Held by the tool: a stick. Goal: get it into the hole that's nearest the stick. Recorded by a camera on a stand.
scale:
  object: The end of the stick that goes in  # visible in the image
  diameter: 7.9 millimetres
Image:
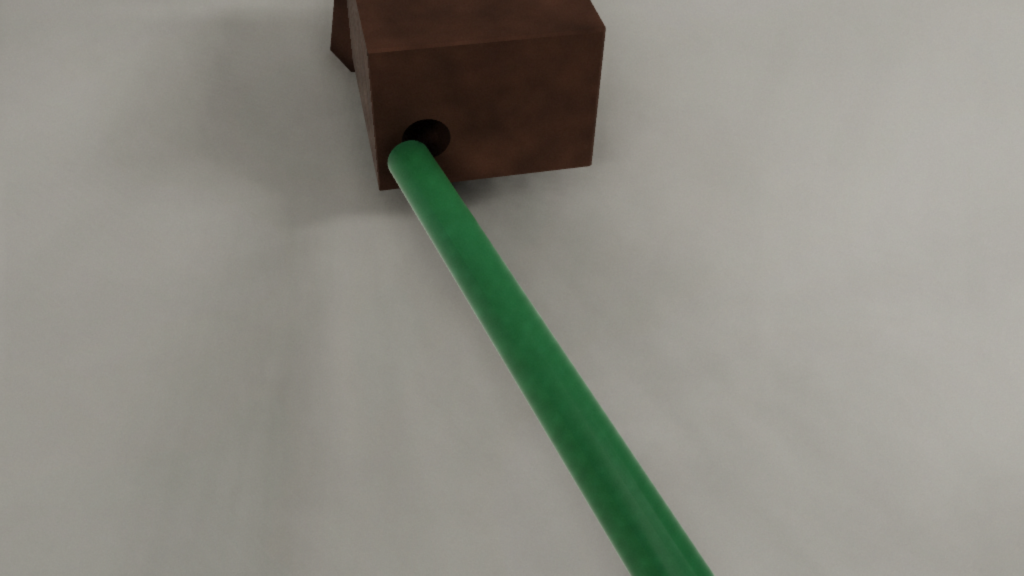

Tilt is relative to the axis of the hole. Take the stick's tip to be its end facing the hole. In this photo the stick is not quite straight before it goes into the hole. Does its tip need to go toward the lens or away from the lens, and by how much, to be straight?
Toward the lens, 4°
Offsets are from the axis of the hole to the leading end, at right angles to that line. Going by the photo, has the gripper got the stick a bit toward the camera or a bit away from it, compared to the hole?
A bit away from the camera, 2.1 mm.
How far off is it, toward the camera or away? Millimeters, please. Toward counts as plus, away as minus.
-2.1 mm
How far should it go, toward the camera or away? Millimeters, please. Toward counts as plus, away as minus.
+2.1 mm
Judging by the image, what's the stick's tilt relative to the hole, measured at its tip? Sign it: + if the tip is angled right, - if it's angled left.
-11°
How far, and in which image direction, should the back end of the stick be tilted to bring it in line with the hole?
11° to the left
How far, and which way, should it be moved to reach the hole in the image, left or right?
3.9 mm right
